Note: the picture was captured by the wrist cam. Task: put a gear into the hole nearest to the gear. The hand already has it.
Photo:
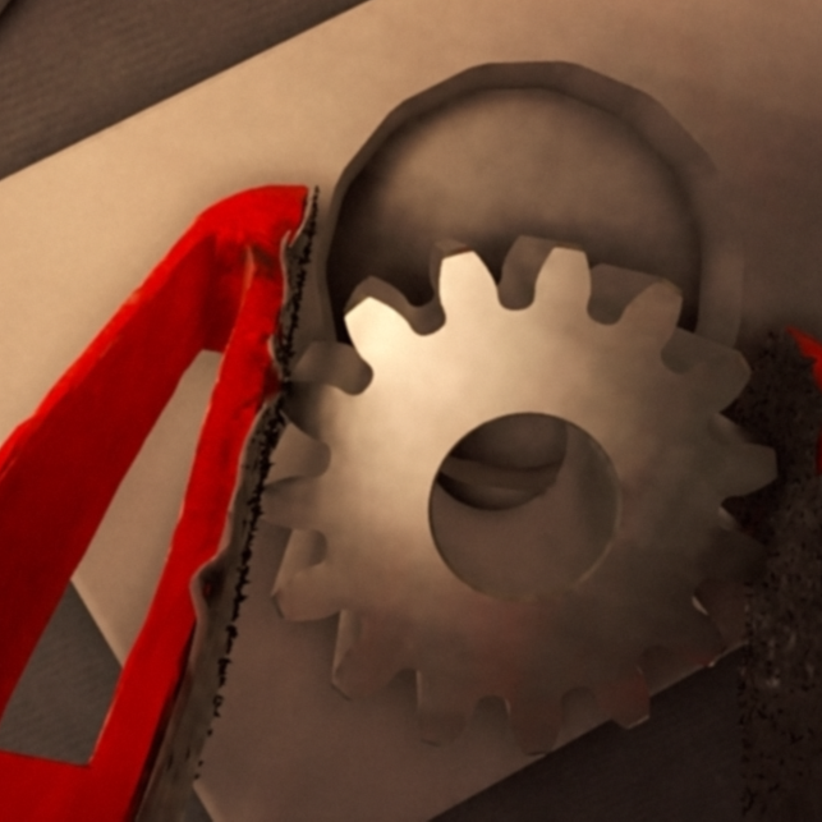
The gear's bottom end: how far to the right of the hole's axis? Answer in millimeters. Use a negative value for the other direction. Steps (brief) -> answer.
Leading end at [495, 439], hole at [535, 279]
Gap along the axis ≈ 1.4 mm
Pushed straight in, it lands at [494, 437]
Its miss has a component of 41.5 px left
Scale that way ≈ 9.49 px/mm
Offset = 41.5 / 9.49 = 4.4 mm
So: -4.4
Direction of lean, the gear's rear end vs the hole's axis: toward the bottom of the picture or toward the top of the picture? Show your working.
Leading end at [495, 439]
20 mm back along its center line: [517, 489]
If it were straight, that would be at [518, 474]
The difference has a component of 14.8 px toward the bottom of the picture
At about 11.66 px/mm, that's 14.8 / 11.66 = 1.3 mm
Its rear end leans asin(1.3 / 20) = 4° that way, so its leading end points toward the top of the picture
So: down
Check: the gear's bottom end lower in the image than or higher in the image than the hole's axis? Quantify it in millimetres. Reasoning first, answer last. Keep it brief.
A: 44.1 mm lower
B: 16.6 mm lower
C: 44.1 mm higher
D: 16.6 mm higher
Leading end at [495, 439], hole at [535, 279]
Gap along the axis ≈ 1.4 mm
Pushed straight in, it lands at [494, 437]
Its miss has a component of 158.3 px toward the bottom of the picture
Scale that way ≈ 9.53 px/mm
Offset = 158.3 / 9.53 = 16.6 mm
So: B
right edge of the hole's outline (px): [745, 279]
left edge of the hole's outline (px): [315, 279]
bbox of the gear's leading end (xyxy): [287, 236, 692, 634]
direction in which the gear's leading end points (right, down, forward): [-0.12, -0.14, 0.98]
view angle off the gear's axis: 13 degrees
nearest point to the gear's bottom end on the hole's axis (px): [537, 279]
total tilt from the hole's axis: 4 degrees
